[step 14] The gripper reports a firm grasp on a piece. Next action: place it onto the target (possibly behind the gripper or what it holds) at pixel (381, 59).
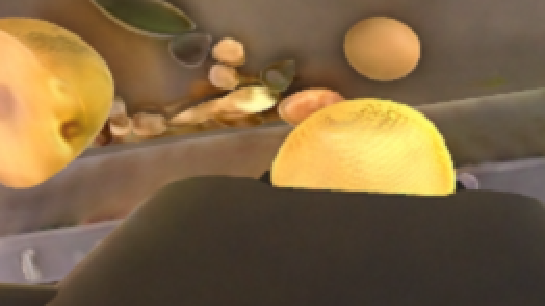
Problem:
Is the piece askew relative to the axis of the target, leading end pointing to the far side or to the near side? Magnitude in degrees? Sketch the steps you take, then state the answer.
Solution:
Leading end at x=366, y=190
10 mm back along its center line: x=365, y=211
If it were straight, that would be at x=364, y=214
The difference has a component of 2.2 px to the near side
At about 2.8 px/mm, that's 2.2 / 2.8 = 0.8 mm
Its back end leans asin(0.8 / 10) = 5° that way, so its leading end points to the far side
Answer: far side, 5°
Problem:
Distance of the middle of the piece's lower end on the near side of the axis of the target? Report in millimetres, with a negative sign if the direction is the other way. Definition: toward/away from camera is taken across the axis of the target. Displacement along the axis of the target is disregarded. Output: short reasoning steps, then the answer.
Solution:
Leading end at x=366, y=190, target at x=381, y=59
Gap along the axis ≈ 70.4 mm
Pushed straight on, it lands at x=373, y=81
Its miss has a component of 21.6 px to the far side
Scale that way ≈ 2.14 px/mm
Offset = 21.6 / 2.14 = 10.1 mm
Answer: -10.1
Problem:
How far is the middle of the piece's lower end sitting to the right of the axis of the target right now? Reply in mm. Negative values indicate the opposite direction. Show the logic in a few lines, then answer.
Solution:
Leading end at x=366, y=190, target at x=381, y=59
Gap along the axis ≈ 70.4 mm
Pushed straight on, it lands at x=373, y=81
Its miss has a component of 6.7 px left
Scale that way ≈ 2.39 px/mm
Offset = 6.7 / 2.39 = 2.8 mm
Answer: -2.8
